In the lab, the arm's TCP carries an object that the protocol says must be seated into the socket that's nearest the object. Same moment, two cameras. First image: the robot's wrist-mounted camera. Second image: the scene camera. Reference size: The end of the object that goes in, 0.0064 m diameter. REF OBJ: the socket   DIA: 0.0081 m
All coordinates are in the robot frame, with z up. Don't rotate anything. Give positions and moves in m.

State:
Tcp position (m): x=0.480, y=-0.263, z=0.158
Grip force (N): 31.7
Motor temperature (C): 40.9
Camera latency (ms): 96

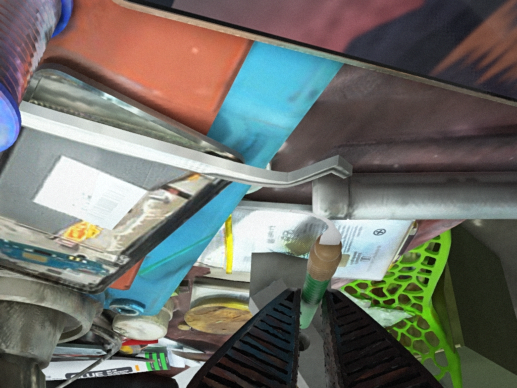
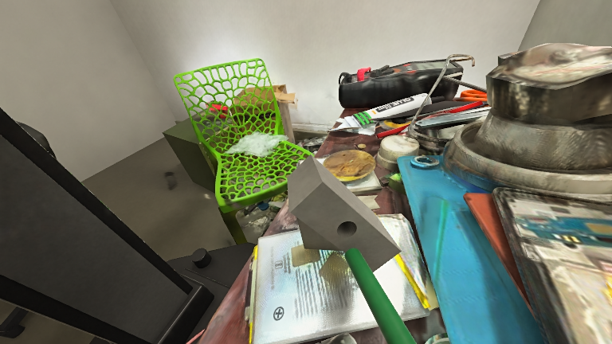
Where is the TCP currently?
x=0.480, y=-0.263, z=0.158
